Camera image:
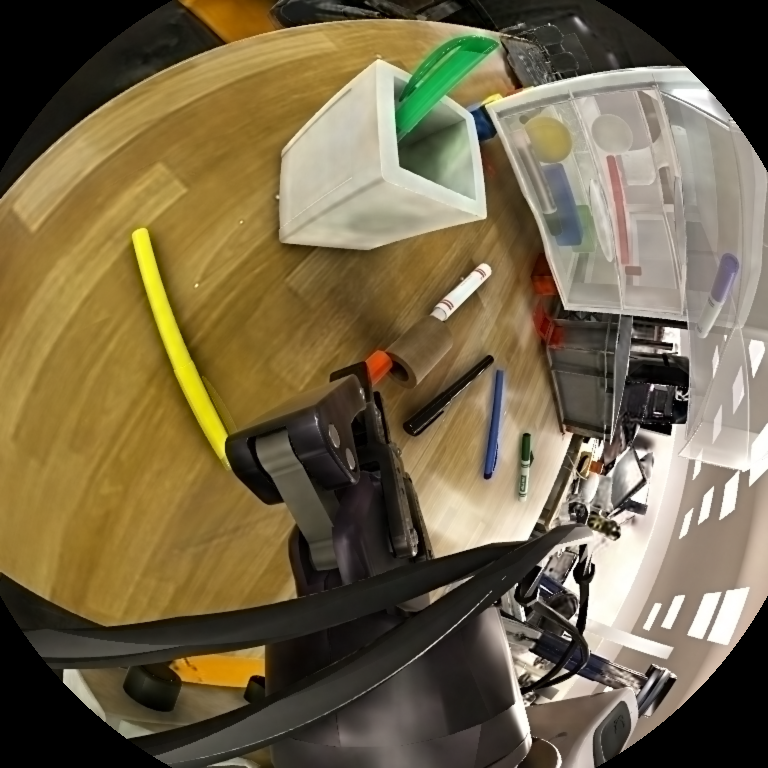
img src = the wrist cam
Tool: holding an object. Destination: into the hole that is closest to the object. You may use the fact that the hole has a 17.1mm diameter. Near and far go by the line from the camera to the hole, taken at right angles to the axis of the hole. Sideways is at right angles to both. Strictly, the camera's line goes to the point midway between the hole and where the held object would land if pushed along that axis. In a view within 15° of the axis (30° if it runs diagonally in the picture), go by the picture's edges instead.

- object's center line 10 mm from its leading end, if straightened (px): (373, 368)
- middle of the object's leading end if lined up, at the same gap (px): (397, 371)
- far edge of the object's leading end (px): (380, 362)
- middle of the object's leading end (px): (384, 359)
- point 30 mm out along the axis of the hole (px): (366, 403)
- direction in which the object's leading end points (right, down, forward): [0.64, -0.64, 0.42]
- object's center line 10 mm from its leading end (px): (373, 368)
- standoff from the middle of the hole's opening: 0.1 mm
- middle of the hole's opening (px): (397, 371)
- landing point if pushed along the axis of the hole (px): (384, 358)
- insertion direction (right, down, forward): [0.64, -0.64, 0.42]
